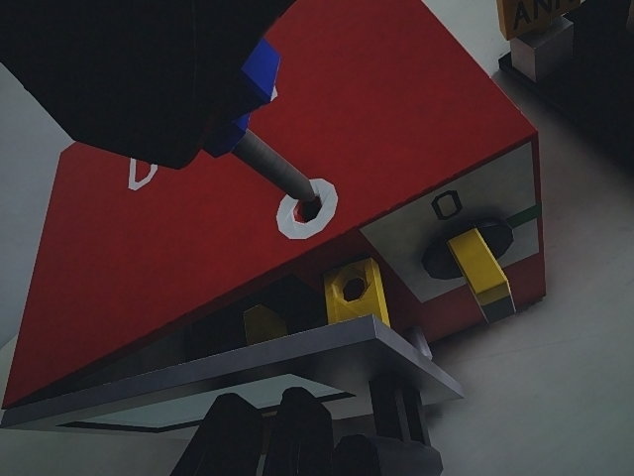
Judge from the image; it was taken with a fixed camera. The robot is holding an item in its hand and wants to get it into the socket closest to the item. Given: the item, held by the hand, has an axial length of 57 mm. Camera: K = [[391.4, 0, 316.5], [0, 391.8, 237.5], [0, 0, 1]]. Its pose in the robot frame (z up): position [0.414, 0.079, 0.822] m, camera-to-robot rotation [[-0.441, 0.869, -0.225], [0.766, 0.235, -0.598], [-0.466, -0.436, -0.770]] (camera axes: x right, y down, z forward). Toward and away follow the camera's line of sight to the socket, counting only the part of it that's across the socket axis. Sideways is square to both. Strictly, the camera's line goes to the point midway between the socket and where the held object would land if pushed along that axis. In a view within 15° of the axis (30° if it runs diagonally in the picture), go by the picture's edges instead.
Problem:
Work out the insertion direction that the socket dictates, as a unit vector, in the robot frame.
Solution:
[0.00, 0.00, -1.00]

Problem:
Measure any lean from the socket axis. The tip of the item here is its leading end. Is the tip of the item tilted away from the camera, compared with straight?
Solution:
No

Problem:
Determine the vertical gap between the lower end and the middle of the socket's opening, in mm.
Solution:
13

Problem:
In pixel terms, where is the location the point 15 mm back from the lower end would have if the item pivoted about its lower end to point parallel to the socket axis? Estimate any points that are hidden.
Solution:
(280, 162)

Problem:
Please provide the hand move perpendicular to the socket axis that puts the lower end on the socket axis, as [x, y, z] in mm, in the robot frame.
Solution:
[-2.1, -11.8, 0.0]

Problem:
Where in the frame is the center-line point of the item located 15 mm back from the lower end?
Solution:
(271, 165)

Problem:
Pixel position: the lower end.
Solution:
(312, 198)

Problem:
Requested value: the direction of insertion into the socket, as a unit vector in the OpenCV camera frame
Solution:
[0.47, 0.44, 0.77]

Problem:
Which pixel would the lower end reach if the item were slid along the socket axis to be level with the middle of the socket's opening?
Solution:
(335, 222)

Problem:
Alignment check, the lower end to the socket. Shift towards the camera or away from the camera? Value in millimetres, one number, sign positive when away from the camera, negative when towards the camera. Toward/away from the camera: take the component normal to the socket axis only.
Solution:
12

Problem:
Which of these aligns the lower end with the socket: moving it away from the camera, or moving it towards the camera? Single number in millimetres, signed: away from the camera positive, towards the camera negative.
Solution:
12

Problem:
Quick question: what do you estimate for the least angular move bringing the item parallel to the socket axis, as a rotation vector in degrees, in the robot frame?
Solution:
[-9, -4, 0]

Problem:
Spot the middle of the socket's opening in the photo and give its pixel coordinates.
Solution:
(306, 208)

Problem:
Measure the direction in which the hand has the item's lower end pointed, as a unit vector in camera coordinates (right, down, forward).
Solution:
[0.60, 0.41, 0.68]

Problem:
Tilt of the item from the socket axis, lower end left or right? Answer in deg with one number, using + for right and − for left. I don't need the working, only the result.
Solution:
7

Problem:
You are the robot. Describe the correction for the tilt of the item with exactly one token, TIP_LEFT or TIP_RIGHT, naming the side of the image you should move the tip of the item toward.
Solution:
TIP_LEFT
